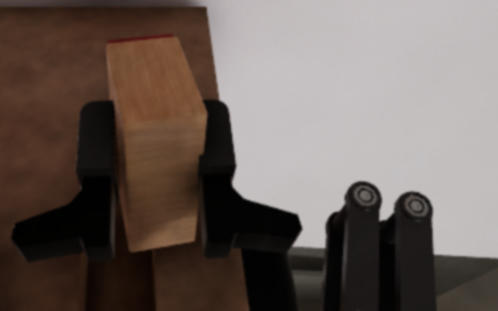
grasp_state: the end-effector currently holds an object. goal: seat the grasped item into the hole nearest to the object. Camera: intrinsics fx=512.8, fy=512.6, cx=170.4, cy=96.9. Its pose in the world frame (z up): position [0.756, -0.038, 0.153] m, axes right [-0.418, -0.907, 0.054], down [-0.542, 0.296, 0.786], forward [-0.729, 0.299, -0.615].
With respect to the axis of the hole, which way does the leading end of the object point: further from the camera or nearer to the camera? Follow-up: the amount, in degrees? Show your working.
Leading end at (152, 201)
30 mm back along its center line: (152, 121)
If it were straight, that would be at (154, 140)
The difference has a component of 20.3 px further from the camera
At about 3.6 px/mm, that's 20.3 / 3.6 = 5.6 mm
Its tail end leans asin(5.6 / 30) = 11° that way, so its leading end points nearer to the camera
So: 11 degrees nearer

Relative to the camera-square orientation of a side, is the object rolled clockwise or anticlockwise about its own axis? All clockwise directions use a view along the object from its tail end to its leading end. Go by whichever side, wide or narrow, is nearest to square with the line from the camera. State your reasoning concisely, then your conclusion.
Across its leading end, its midline runs from (121, 206) to (182, 196)
Square to the camera, that would run from (120, 201) to (183, 201)
So it's rolled about 11° anticlockwise
So: Anticlockwise

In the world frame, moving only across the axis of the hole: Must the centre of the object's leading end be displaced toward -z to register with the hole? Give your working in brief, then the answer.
Move to the right ≈ -9.6 mm, along [-0.46, -0.89, -0.01]
Move further from the camera ≈ -11.8 mm, along [0.00, 0.01, -1.00]
z: -9.6 × -0.01 + -11.8 × -1.0 = 11.9 mm
So: No

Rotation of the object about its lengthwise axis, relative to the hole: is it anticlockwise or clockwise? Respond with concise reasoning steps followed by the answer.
Across its leading end, its midline runs from (121, 206) to (182, 196)
Matched to the hole, that would run from (120, 202) to (183, 200)
So it's rolled about 9° anticlockwise
So: Anticlockwise

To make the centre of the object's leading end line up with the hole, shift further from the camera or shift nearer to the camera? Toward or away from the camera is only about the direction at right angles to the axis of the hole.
Nearer

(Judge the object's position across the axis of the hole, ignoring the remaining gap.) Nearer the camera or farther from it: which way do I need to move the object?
Nearer the camera.

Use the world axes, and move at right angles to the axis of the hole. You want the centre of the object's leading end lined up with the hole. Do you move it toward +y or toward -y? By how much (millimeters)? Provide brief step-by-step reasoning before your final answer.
Move to the right ≈ -9.6 mm, along [-0.46, -0.89, -0.01]
Move further from the camera ≈ -11.8 mm, along [0.00, 0.01, -1.00]
y: -9.6 × -0.89 + -11.8 × 0.01 = 8.4 mm
So: 8.4 mm +y

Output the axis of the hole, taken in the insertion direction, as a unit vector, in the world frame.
[-0.89, 0.46, 0.00]

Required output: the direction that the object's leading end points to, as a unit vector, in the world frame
[-0.88, 0.44, 0.19]

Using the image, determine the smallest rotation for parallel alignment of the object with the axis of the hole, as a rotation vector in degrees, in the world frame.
[-5, -10, -1]

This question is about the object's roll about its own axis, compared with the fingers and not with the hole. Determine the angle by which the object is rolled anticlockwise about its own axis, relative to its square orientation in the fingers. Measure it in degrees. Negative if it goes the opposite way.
9

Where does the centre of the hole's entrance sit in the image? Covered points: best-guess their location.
(117, 258)

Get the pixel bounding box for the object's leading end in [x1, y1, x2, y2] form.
[113, 157, 195, 254]

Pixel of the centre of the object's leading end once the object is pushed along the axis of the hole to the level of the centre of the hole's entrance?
(151, 216)
